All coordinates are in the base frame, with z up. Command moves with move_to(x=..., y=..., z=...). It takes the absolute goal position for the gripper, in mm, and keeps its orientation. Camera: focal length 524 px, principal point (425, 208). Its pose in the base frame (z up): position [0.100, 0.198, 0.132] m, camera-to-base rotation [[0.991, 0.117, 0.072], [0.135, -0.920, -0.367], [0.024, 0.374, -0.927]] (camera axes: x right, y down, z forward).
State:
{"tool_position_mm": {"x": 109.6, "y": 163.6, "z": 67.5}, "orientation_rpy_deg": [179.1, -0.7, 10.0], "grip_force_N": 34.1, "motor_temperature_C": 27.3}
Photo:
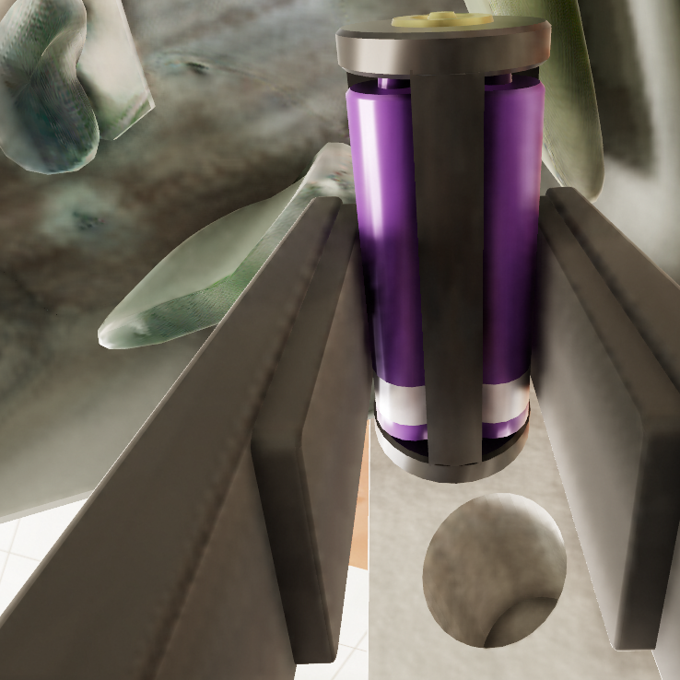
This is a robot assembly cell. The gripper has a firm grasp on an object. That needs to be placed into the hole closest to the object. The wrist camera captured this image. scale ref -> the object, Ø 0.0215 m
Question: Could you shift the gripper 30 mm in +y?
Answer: move_to(x=109.6, y=193.6, z=67.5)
